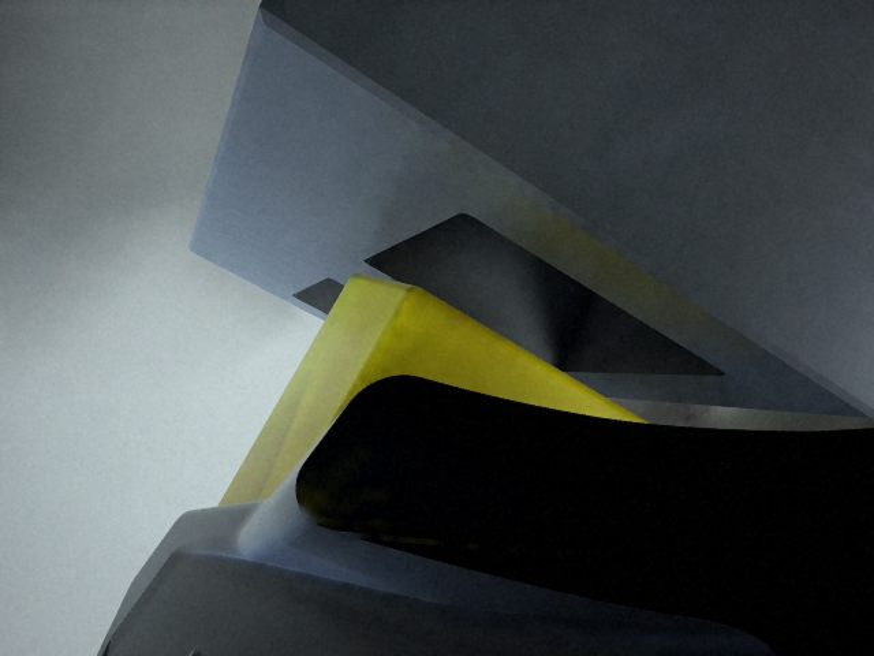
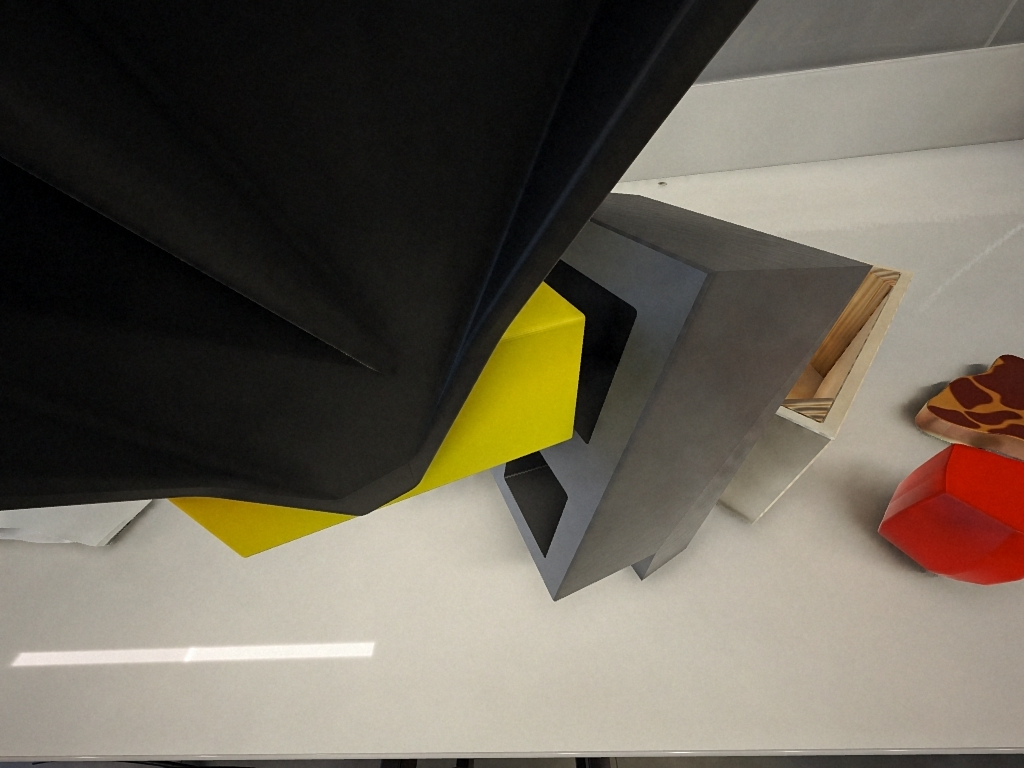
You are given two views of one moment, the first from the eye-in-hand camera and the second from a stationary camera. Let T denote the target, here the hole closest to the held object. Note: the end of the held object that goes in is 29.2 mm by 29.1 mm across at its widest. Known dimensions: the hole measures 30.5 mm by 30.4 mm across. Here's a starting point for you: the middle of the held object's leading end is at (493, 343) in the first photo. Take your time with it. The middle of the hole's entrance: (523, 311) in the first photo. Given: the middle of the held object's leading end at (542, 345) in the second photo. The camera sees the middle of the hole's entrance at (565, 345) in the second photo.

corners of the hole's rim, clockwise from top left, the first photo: (361, 261), (464, 211), (730, 375), (559, 371)
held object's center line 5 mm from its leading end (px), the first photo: (470, 384)
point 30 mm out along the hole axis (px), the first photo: (406, 580)
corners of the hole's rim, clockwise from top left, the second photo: (544, 248), (638, 310), (587, 445), (523, 364)
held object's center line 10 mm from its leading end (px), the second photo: (498, 358)
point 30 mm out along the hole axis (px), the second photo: (422, 363)
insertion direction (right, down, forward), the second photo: [0.90, -0.16, 0.40]
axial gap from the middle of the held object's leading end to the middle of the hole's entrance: 5 mm
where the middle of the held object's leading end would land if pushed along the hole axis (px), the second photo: (561, 343)
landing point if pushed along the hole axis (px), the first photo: (510, 305)
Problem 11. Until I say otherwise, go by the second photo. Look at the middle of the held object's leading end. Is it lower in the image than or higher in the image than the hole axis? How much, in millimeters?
0 mm
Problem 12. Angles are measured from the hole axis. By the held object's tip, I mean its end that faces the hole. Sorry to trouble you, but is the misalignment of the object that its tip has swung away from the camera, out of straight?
No
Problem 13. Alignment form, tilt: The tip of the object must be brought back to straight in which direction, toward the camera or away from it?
The tip must be brought back 7° away from the camera.
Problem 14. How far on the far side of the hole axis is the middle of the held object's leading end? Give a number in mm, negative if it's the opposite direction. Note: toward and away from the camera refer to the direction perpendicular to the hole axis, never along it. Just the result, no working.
2
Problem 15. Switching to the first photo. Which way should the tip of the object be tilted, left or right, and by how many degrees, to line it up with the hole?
Left, 5 degrees
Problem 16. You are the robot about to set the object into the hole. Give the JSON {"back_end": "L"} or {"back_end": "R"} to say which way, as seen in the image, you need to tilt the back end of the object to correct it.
{"back_end": "R"}
